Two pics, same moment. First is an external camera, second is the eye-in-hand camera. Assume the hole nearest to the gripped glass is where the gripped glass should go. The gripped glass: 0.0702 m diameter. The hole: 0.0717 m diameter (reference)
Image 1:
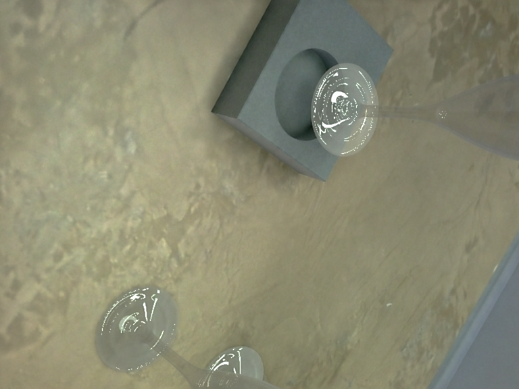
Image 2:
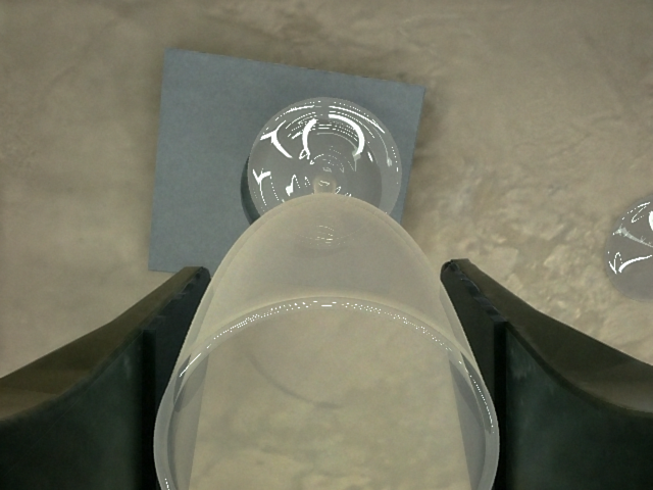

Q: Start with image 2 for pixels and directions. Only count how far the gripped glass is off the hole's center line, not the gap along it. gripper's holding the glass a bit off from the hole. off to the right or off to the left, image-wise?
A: to the right

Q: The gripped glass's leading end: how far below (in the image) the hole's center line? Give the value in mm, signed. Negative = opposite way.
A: -12.8

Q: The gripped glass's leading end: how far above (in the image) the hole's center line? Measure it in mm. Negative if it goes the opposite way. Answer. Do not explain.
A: 12.8

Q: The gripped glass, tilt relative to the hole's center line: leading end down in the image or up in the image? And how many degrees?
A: Up, 1°

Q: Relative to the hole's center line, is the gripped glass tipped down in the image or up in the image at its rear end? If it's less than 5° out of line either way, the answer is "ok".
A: ok
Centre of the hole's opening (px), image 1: (310, 95)
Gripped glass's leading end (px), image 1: (343, 110)
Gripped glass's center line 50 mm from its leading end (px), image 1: (395, 111)
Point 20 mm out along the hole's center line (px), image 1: (328, 98)
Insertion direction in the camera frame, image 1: [-0.60, -0.24, 0.76]
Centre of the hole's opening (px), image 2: (311, 190)
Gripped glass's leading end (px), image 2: (324, 174)
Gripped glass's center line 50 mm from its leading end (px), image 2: (324, 201)
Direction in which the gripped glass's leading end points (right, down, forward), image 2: [0.00, -0.31, 0.95]
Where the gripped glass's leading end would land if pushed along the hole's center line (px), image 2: (318, 165)
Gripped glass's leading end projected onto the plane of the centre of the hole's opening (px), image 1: (320, 105)
